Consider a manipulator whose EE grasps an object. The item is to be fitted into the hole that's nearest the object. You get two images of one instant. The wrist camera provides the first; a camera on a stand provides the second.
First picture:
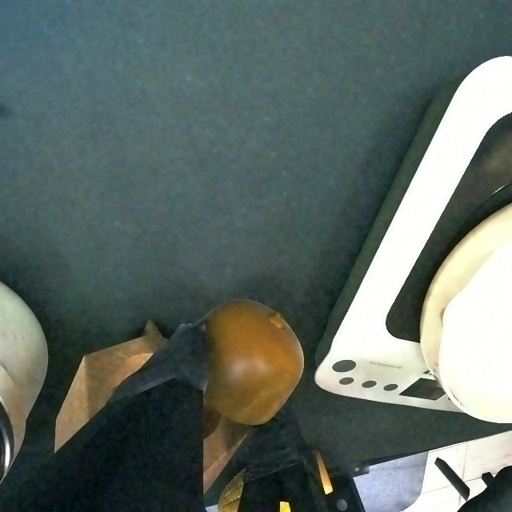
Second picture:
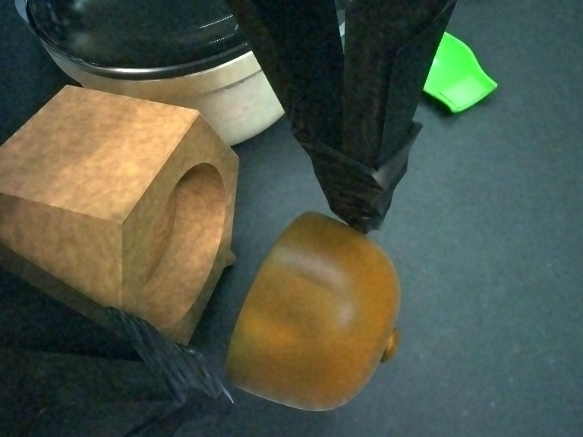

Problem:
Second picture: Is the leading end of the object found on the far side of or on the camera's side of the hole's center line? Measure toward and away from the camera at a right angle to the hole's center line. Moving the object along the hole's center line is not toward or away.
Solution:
camera's side
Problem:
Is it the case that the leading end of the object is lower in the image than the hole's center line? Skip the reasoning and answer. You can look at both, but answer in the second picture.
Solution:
yes
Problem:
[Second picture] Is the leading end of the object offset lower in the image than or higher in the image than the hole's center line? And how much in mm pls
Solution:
lower, 6.8 mm
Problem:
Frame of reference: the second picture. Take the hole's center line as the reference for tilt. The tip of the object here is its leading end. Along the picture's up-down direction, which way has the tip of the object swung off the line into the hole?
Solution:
Upward
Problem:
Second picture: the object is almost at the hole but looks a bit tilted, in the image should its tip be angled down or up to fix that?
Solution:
its tip should be angled down.
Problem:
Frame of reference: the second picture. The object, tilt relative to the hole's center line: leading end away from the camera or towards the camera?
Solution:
away
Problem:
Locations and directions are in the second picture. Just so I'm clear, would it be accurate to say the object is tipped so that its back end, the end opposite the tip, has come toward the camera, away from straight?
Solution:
Yes
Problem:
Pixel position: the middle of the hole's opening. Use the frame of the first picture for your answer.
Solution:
(169, 393)
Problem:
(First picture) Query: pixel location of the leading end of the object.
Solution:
(228, 372)
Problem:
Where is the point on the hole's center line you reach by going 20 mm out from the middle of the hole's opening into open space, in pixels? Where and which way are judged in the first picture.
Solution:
(188, 360)
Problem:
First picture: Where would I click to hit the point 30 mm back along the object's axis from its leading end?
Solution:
(280, 320)
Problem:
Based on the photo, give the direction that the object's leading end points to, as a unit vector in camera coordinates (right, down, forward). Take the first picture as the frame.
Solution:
[-0.64, 0.72, 0.27]
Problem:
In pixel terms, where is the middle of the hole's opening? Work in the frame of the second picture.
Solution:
(191, 245)
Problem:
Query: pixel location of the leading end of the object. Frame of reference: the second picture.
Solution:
(274, 294)
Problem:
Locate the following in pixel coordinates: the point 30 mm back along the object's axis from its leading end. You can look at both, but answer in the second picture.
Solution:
(390, 350)
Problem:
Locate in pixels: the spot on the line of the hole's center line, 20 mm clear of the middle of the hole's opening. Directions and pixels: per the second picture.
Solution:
(253, 261)
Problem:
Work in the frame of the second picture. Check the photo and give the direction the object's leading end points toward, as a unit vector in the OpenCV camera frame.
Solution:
[-0.88, -0.37, 0.31]
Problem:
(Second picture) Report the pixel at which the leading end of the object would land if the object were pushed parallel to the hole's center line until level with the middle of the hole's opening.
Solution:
(157, 262)
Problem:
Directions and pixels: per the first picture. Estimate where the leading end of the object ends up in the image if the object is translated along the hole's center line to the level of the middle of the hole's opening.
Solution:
(194, 428)
